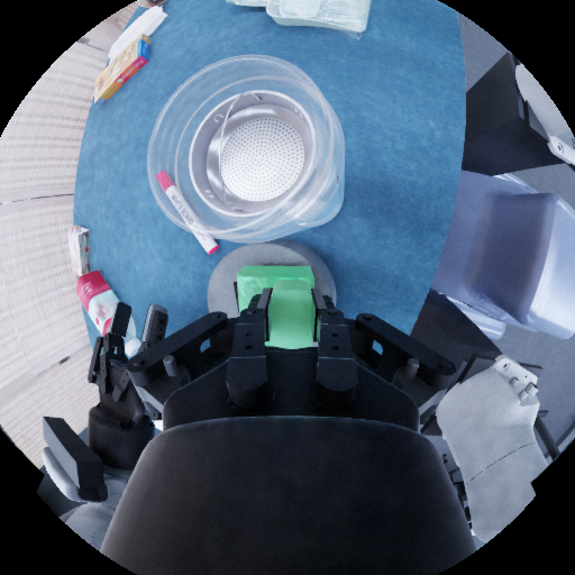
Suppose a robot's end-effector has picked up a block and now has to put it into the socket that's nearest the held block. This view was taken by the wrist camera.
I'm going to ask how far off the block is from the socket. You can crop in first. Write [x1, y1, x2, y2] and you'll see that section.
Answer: [170, 190, 370, 390]
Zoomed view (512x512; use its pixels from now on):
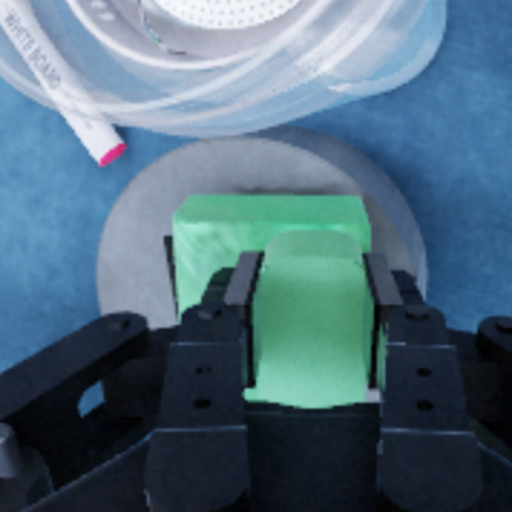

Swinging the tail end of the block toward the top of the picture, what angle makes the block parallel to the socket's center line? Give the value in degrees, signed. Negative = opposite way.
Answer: 0

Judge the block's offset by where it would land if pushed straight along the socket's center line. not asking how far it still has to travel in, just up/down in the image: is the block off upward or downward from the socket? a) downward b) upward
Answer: b

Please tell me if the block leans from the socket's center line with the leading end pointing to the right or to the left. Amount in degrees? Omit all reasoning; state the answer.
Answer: 13° left

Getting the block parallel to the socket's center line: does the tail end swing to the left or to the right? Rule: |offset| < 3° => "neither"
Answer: left

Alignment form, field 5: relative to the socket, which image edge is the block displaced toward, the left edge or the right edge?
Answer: Right edge

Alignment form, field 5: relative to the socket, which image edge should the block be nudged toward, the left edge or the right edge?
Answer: Left edge

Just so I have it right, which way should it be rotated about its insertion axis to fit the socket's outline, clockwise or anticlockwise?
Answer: Anticlockwise

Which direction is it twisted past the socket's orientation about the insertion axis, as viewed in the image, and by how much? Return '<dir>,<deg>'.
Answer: clockwise,6
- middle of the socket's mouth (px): (243, 313)
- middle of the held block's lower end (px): (275, 281)
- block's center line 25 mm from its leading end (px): (270, 310)
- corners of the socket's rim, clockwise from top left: (162, 235), (311, 231), (325, 388), (188, 380)
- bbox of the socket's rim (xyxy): [162, 231, 325, 388]
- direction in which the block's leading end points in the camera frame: [0.02, -0.31, 0.95]
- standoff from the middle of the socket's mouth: 12 mm
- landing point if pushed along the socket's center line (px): (284, 270)
